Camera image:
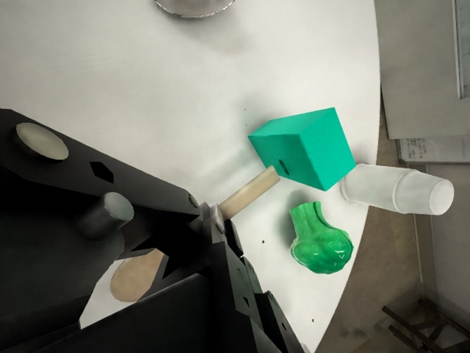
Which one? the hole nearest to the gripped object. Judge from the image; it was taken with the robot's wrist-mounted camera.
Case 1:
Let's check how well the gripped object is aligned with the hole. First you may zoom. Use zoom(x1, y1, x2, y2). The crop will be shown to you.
zoom(190, 140, 290, 240)
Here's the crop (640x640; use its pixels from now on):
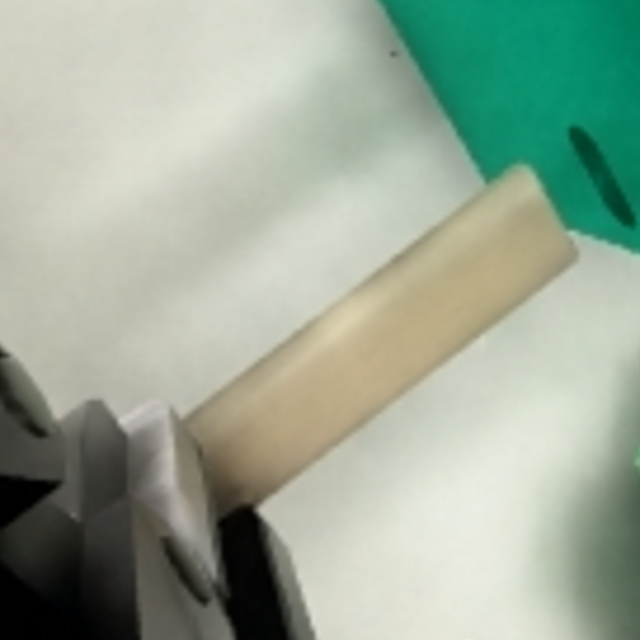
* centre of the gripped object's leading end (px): (552, 209)
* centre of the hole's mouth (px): (602, 177)
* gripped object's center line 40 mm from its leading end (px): (271, 426)
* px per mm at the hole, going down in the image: 8.9
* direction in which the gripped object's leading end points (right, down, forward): [0.79, -0.59, 0.15]

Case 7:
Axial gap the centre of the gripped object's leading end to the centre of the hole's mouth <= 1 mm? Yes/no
no
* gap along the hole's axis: 6.8 mm
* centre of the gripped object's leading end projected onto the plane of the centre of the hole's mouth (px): (597, 174)
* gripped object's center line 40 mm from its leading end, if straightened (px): (272, 427)

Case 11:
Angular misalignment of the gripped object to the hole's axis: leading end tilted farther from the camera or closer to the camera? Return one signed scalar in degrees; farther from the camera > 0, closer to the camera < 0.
0
